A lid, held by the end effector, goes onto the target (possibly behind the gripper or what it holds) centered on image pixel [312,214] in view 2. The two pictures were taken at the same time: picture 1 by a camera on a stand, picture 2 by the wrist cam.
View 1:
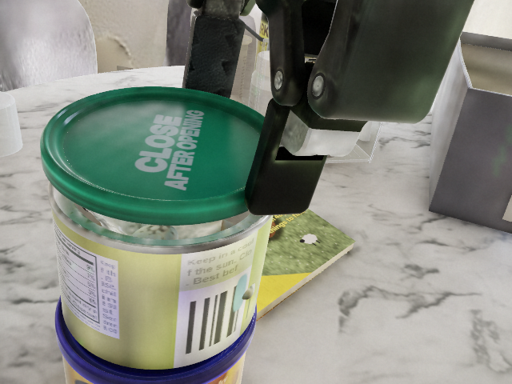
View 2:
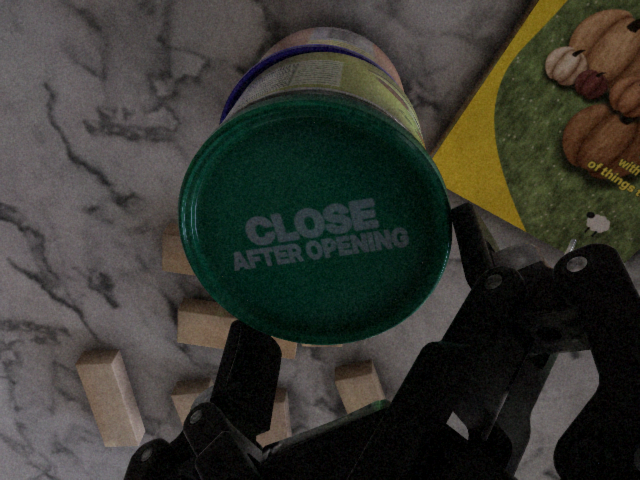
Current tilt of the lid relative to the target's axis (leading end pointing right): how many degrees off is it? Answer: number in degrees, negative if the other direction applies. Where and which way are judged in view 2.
3.1
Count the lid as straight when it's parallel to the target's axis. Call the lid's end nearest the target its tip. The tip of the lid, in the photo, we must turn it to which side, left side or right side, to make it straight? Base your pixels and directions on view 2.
left
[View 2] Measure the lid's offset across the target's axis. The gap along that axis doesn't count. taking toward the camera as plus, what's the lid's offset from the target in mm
+0.6 mm
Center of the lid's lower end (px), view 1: [169, 151]
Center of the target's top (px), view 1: [168, 178]
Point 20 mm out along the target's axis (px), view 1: [169, 129]
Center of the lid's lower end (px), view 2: [314, 227]
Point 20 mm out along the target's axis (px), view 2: [308, 241]
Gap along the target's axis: 10.5 mm
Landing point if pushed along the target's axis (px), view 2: [316, 213]
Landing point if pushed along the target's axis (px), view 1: [168, 176]
